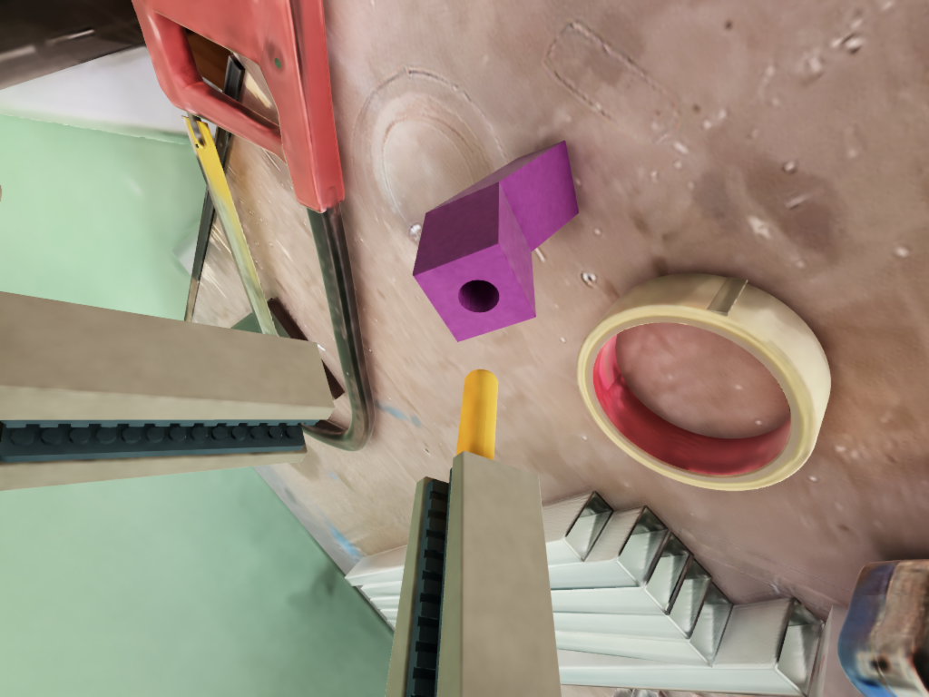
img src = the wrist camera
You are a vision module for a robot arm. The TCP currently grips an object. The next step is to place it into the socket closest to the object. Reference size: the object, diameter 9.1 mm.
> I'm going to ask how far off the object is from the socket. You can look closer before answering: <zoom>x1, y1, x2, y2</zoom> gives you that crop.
<zoom>350, 240, 590, 480</zoom>
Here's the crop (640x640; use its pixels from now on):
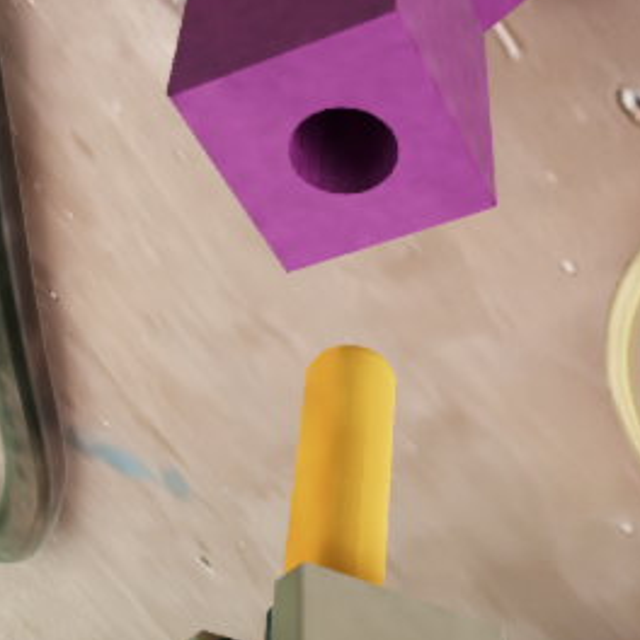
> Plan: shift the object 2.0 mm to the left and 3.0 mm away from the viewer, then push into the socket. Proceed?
Not yet. That move goes the wrong way. Tilt the object's back end 5° toward the viewer, pivoting on its leading end. Move the object 2.0 mm to the left and 3.0 mm toward the viewer. Then push it straight in.
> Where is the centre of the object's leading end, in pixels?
(351, 358)
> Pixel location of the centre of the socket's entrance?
(343, 152)
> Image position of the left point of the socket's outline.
(287, 149)
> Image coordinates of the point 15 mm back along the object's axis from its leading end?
(341, 483)
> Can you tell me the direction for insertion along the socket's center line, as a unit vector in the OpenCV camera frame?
[0.05, -0.70, 0.71]
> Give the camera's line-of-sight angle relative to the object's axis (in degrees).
52
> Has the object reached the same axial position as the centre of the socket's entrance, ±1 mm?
no
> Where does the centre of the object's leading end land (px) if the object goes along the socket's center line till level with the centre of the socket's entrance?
(359, 173)
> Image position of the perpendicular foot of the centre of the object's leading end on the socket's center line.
(333, 336)
